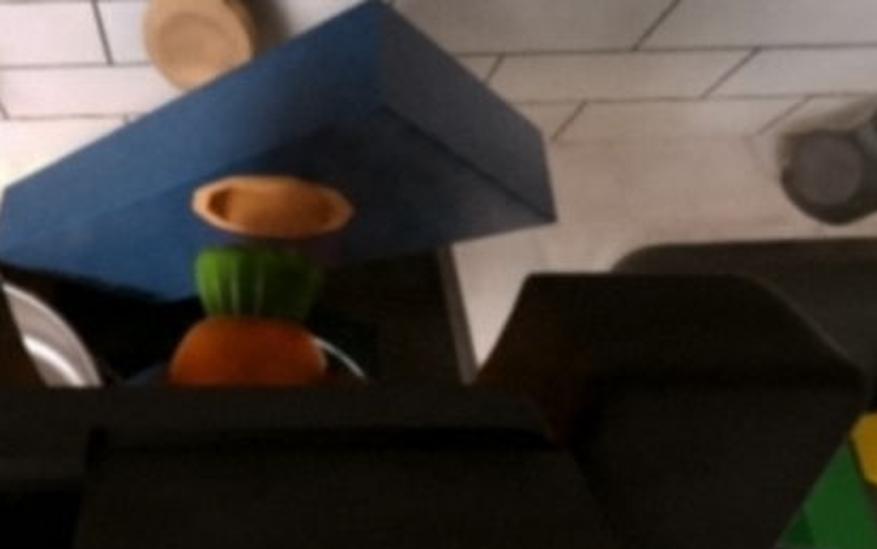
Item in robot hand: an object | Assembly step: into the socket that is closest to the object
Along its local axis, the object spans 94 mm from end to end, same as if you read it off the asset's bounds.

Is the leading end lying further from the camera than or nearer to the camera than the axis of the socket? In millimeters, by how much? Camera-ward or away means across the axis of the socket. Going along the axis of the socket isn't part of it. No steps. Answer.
1.4 mm nearer

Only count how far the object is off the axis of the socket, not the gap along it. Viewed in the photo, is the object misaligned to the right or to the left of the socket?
Left

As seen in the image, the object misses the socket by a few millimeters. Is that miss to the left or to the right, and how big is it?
To the left, 2.2 mm
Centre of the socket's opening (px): (271, 209)
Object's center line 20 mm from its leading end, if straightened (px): (255, 329)

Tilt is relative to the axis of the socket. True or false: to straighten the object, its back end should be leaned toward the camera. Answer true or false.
true

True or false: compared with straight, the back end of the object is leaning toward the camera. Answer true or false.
false
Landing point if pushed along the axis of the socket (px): (262, 206)
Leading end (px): (260, 245)
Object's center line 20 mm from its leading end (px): (253, 330)
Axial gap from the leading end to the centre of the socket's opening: 10.3 mm
